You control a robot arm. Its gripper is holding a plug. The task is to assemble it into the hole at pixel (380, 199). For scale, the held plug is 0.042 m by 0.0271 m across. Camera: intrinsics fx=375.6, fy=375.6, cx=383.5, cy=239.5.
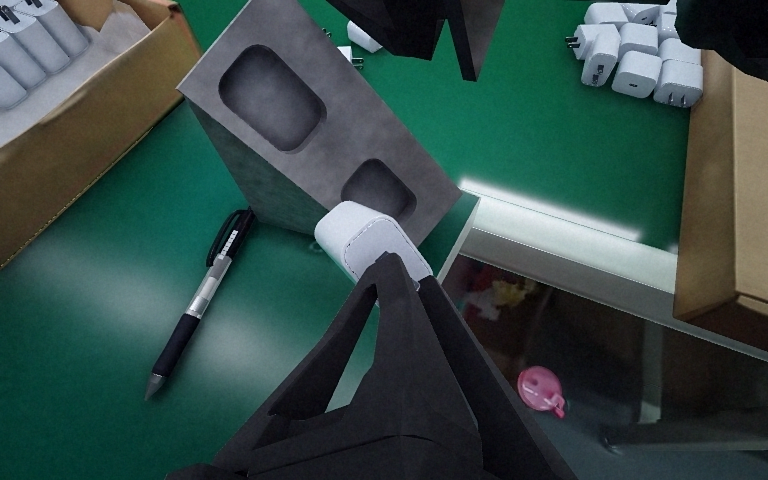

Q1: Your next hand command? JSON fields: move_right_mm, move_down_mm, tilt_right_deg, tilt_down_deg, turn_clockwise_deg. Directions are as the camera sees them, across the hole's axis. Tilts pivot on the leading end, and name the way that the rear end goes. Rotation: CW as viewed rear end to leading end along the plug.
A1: {"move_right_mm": 28.2, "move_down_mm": -9.9, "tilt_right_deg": 1, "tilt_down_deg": 9, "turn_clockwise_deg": -11}
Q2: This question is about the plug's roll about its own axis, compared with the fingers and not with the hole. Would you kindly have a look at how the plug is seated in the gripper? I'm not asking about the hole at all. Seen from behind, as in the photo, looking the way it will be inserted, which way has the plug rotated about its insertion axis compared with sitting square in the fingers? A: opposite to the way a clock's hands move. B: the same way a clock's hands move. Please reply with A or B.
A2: B
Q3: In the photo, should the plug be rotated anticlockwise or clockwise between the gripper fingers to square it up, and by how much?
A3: It should be rotated 10° anticlockwise between the fingers.
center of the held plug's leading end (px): (354, 243)
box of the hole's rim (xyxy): [333, 151, 422, 242]
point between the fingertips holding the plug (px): (401, 272)
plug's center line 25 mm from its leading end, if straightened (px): (374, 264)
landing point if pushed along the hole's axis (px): (335, 222)
